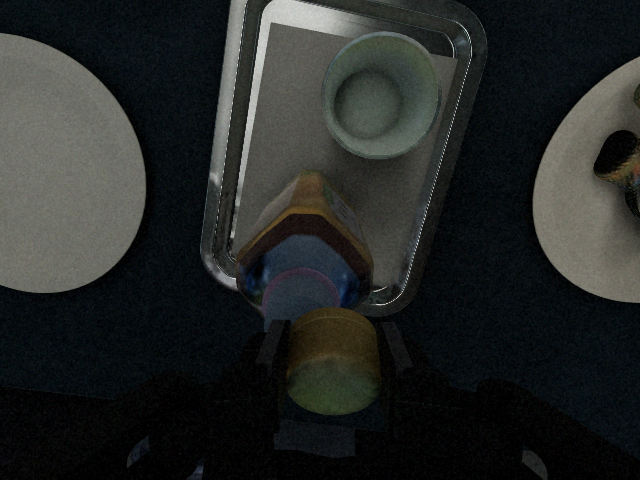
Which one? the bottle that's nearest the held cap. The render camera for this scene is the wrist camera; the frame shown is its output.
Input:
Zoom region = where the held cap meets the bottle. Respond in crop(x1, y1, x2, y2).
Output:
crop(250, 230, 460, 440)
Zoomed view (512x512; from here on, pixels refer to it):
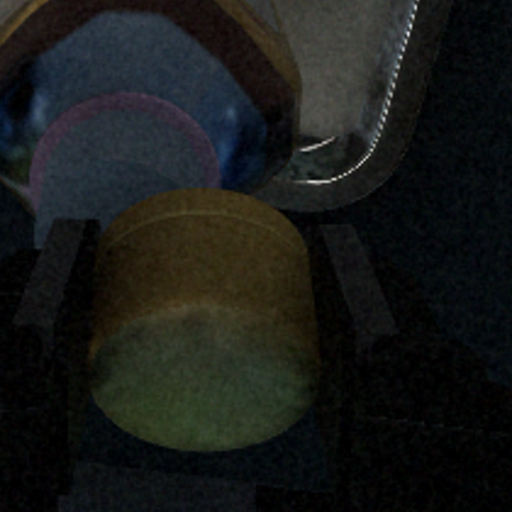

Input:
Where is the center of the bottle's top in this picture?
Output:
(118, 238)

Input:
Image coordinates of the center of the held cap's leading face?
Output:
(201, 266)

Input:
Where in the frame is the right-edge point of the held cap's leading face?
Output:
(307, 271)

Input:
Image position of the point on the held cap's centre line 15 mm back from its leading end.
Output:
(201, 347)

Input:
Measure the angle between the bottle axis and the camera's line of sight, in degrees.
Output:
28

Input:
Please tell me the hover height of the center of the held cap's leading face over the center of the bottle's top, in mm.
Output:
9

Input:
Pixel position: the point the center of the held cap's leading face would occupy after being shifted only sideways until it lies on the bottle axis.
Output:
(115, 267)

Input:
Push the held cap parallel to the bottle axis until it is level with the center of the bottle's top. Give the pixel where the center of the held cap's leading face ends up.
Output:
(200, 237)

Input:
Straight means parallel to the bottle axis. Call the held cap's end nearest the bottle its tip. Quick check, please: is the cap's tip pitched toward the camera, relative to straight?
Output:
Yes

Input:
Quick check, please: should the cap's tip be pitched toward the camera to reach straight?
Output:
No

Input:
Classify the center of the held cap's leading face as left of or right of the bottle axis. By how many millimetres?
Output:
13 mm right

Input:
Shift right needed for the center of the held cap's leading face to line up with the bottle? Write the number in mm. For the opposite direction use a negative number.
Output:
-13

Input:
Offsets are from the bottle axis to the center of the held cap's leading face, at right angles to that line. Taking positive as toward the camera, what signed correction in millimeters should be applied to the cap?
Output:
-1 mm

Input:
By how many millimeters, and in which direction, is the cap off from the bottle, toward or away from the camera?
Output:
1 mm toward the camera
